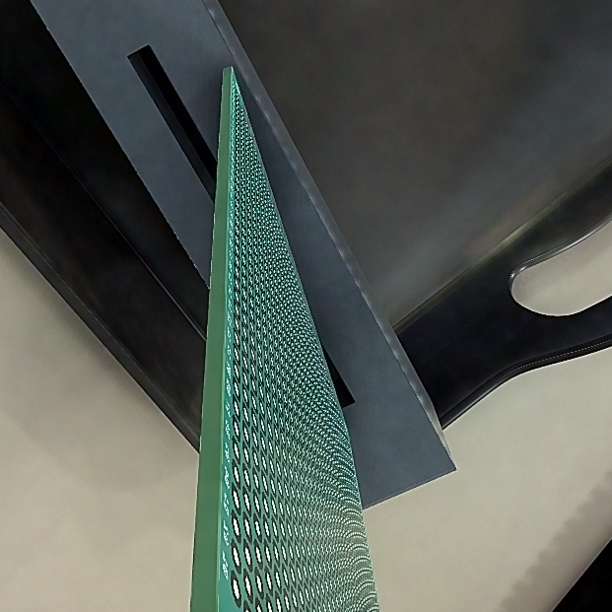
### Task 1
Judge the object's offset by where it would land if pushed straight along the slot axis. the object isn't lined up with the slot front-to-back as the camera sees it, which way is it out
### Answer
back, away from the camera
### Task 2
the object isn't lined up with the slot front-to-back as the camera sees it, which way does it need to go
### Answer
forward, toward the camera
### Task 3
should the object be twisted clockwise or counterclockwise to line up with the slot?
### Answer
counterclockwise
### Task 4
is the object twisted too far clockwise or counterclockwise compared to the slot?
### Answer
clockwise
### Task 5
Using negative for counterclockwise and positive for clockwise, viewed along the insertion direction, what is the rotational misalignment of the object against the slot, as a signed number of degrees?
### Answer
+10.9°
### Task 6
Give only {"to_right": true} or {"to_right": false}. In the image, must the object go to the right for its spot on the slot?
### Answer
{"to_right": false}
